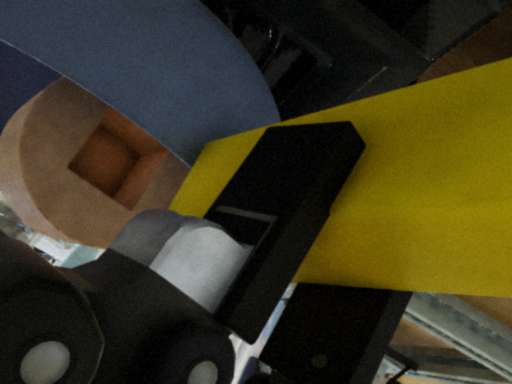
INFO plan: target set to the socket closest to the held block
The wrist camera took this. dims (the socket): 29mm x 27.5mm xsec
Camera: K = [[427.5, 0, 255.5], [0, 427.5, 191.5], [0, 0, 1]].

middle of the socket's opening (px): [123, 157]
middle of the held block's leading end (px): [215, 211]
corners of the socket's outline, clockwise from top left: [113, 101], [171, 149], [131, 212], [66, 167]
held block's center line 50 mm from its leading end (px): [388, 193]
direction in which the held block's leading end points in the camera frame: [-0.72, 0.10, 0.69]
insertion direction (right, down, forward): [-0.65, 0.03, 0.76]
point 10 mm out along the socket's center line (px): [134, 155]
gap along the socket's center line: 53 mm
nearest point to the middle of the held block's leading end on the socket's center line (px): [204, 140]
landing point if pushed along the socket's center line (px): [132, 209]

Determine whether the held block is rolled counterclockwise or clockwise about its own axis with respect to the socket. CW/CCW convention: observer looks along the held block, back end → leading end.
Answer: clockwise

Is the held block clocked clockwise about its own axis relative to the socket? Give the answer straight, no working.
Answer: yes

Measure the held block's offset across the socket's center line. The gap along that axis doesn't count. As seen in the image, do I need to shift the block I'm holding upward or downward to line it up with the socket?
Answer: upward

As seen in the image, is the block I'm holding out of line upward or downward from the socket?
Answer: downward

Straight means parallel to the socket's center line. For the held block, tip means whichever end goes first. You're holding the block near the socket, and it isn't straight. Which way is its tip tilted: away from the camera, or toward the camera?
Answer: toward

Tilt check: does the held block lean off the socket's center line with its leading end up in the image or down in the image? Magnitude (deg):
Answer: down, 4°

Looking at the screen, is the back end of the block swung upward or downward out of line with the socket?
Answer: upward

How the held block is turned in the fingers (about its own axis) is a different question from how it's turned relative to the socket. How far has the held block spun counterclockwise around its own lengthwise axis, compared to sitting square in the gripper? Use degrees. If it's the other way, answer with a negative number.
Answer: 1

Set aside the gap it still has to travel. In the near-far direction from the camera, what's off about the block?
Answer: It's too far from the camera.
